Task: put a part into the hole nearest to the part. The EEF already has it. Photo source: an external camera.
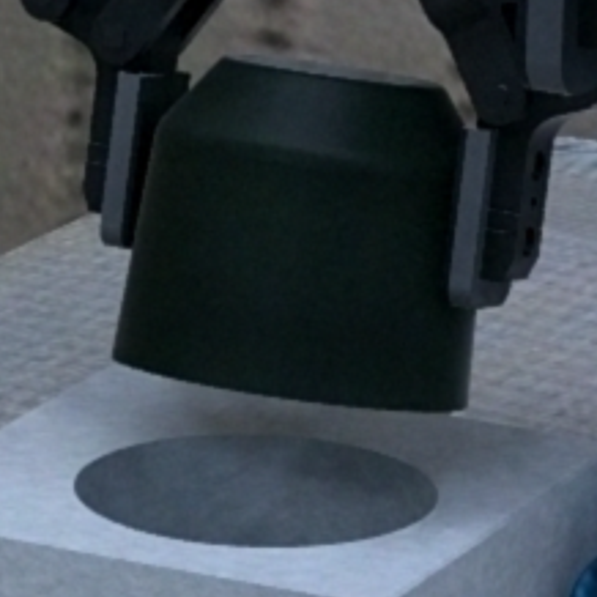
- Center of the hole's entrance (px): (256, 489)
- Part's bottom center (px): (289, 381)
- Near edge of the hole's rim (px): (253, 547)
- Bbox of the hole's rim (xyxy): [74, 434, 437, 547]
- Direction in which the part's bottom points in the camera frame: [-0.14, 0.98, 0.14]
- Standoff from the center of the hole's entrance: 23.7 mm
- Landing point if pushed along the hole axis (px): (285, 488)
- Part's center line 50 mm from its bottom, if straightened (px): (297, 153)
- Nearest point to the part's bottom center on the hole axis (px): (259, 382)

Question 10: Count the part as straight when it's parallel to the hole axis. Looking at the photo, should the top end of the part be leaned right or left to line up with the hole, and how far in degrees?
Left, 6.2°

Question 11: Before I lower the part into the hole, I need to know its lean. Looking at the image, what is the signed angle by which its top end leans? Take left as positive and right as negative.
-6.2°

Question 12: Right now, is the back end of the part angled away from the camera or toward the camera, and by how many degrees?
Away from the camera, 11.4 degrees
